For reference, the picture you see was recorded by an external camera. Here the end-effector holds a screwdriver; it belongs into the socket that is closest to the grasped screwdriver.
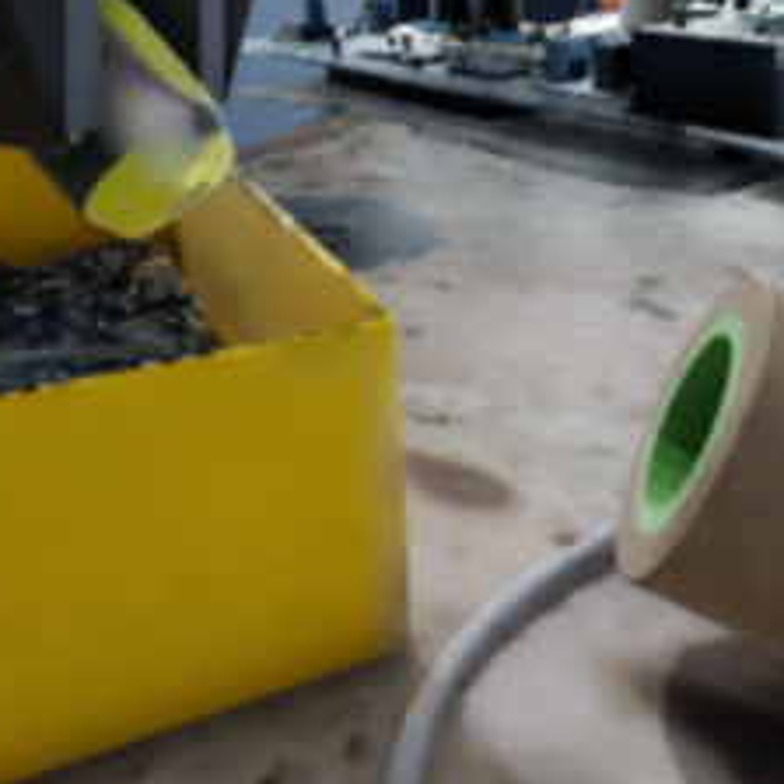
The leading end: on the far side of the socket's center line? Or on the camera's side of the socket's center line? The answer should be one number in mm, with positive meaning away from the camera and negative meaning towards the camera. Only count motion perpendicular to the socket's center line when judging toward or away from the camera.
+3

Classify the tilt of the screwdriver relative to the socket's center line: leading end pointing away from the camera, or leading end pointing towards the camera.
towards

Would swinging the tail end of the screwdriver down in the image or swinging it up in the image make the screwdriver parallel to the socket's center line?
down

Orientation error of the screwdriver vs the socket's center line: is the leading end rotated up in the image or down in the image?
down

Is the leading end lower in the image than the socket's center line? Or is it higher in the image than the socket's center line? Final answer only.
lower

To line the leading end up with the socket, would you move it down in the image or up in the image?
up
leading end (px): (186, 200)
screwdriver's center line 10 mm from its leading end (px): (140, 148)
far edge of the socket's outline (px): (666, 411)
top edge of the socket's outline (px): (724, 332)
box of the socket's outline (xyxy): [644, 333, 732, 511]
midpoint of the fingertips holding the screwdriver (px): (72, 107)
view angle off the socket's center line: 75 deg
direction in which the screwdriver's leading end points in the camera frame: [0.67, 0.73, -0.08]
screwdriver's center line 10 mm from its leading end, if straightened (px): (121, 169)
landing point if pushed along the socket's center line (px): (676, 430)
